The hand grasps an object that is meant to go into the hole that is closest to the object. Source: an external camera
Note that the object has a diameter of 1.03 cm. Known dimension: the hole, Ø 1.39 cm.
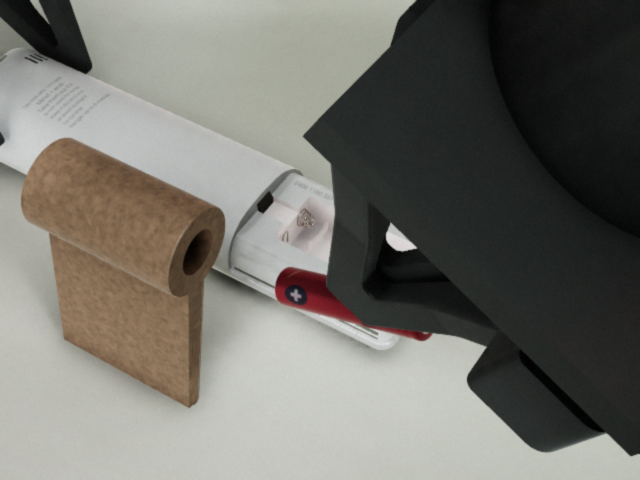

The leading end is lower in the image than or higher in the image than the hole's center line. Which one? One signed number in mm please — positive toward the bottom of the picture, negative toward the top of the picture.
-2
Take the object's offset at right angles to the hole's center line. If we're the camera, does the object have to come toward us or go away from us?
away from us
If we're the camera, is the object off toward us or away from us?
toward us
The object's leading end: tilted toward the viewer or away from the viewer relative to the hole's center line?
away
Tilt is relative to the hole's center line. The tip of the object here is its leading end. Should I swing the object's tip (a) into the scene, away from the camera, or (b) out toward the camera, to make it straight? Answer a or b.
b
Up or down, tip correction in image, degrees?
Up 9°
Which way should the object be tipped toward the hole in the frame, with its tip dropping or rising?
rising
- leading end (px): [282, 284]
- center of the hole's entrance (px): [197, 252]
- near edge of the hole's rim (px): [187, 247]
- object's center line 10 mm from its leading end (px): [313, 292]
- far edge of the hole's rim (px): [207, 256]
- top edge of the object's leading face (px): [289, 266]
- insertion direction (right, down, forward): [-0.86, -0.40, 0.33]
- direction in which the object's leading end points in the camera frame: [-0.79, -0.17, 0.59]
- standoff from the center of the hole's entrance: 29 mm
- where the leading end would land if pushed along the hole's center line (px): [189, 239]
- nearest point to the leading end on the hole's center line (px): [288, 297]
